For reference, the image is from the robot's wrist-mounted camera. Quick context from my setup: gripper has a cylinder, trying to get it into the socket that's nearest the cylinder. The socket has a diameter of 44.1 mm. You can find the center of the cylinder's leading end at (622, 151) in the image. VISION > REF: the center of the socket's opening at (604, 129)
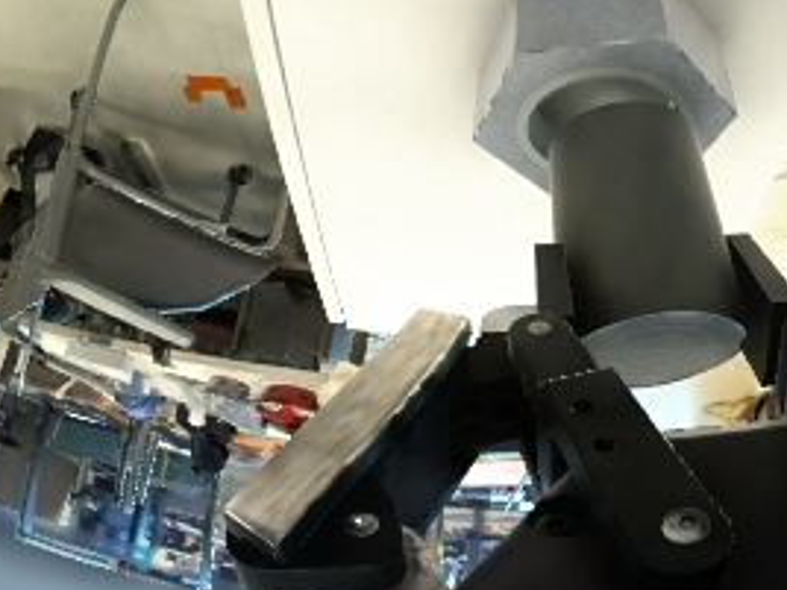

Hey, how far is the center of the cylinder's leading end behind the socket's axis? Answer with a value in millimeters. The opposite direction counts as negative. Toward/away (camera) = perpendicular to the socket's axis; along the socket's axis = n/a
+1.7
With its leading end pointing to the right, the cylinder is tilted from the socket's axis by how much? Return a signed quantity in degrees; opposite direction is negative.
-4.3
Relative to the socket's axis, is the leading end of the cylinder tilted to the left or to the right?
Left
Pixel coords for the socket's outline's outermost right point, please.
(680, 124)
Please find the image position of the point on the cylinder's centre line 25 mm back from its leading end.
(635, 224)
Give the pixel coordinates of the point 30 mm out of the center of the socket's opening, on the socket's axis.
(609, 219)
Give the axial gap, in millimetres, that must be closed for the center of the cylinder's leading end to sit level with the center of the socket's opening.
6.8 mm
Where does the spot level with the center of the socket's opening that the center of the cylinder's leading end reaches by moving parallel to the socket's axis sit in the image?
(621, 132)
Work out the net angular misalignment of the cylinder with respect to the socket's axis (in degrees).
4.9
